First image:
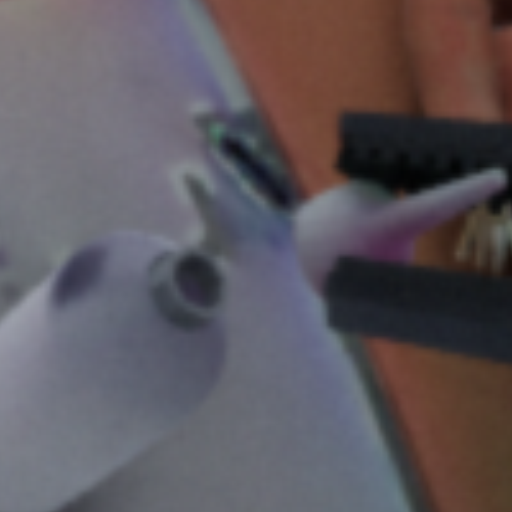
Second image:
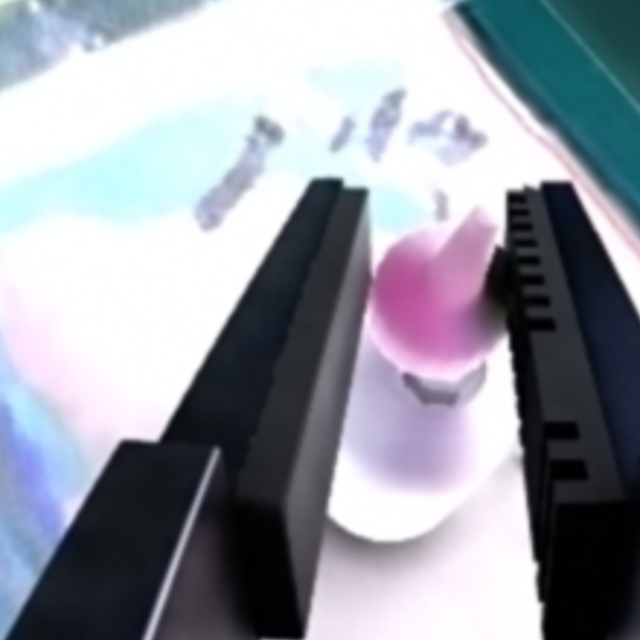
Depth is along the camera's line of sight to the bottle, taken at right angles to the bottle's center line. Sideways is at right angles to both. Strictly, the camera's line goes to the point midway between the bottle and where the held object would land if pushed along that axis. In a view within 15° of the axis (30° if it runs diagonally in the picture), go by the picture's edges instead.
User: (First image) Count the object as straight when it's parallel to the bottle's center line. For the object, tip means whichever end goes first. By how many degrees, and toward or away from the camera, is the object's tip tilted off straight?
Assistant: 9 degrees, toward the camera.
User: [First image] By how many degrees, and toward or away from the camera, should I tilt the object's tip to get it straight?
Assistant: 9 degrees, away from the camera.
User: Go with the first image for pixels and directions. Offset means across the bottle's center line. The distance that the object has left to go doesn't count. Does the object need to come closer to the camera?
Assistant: Yes.
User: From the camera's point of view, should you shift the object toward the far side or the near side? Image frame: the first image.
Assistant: The near side
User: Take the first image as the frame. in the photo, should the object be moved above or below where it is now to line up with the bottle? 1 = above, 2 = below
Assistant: 1
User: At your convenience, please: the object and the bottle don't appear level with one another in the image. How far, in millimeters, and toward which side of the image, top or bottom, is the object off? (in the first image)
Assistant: Toward the bottom, 7.9 mm
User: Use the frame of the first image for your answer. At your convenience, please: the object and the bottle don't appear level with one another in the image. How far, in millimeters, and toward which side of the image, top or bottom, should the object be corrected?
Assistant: Toward the top, 7.9 mm
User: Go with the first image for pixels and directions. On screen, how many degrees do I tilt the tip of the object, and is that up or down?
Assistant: 8°, down
